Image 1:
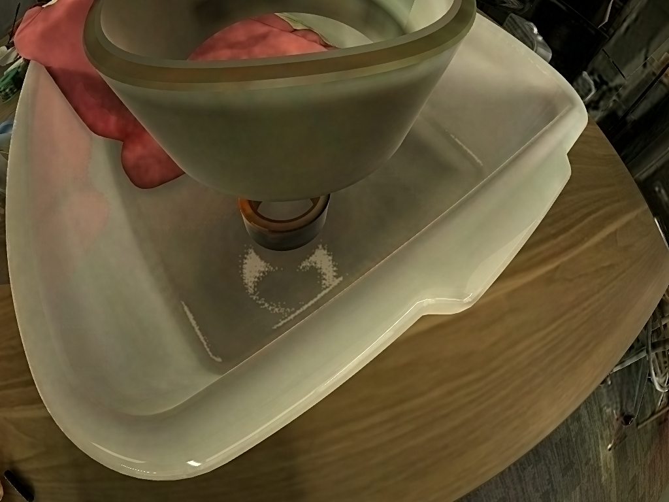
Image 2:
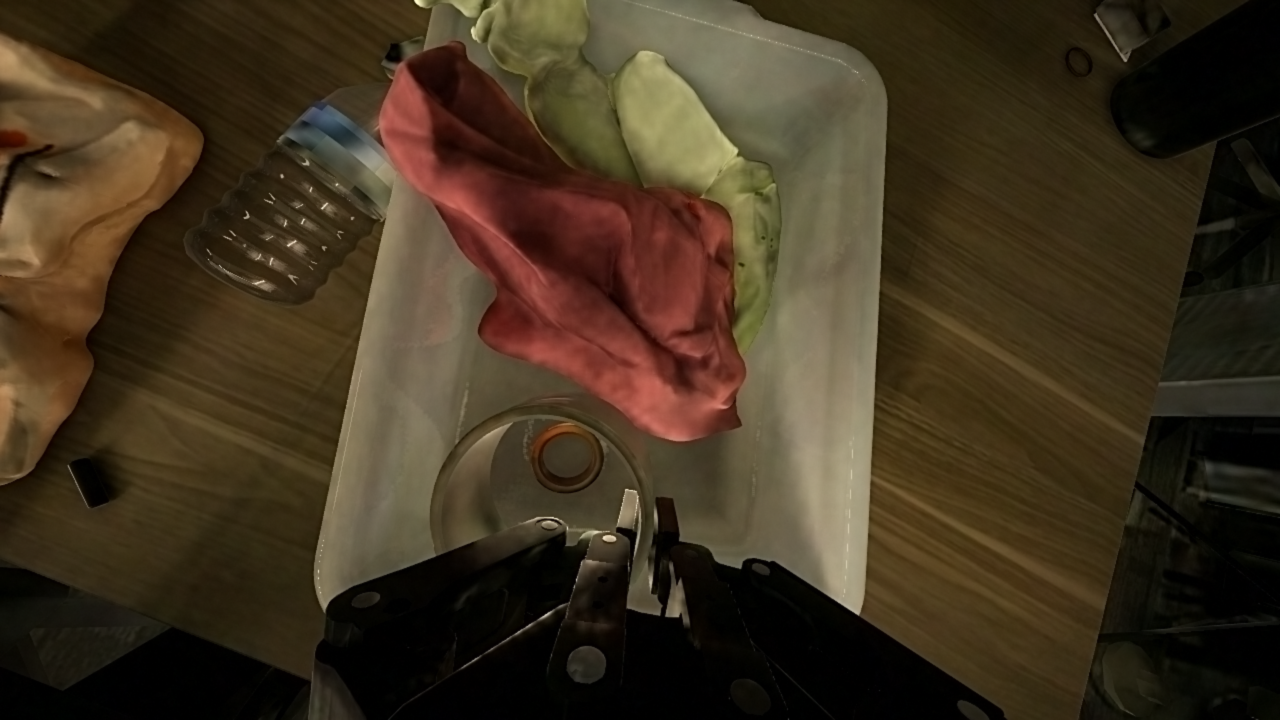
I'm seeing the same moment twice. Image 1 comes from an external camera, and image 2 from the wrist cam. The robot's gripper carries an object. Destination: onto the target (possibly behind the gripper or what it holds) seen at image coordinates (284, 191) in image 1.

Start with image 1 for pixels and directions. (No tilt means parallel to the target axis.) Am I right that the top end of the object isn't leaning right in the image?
Yes
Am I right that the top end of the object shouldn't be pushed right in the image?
No
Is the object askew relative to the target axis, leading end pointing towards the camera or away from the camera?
Away
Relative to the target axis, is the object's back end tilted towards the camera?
Yes
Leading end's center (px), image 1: (281,77)
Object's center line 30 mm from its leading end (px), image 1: (276,2)
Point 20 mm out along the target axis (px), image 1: (283,166)
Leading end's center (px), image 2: (566,479)
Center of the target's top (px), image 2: (567,459)
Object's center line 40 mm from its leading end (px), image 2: (544,514)
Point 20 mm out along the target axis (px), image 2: (567,464)
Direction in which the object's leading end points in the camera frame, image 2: [0.02, -0.04, 1.00]
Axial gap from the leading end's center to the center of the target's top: 66.9 mm
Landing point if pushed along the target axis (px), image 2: (567,459)
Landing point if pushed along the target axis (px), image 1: (284,192)
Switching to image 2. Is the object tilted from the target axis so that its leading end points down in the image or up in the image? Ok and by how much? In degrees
Up, 9°
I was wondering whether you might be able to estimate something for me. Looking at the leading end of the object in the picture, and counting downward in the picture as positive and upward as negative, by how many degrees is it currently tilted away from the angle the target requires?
-9°
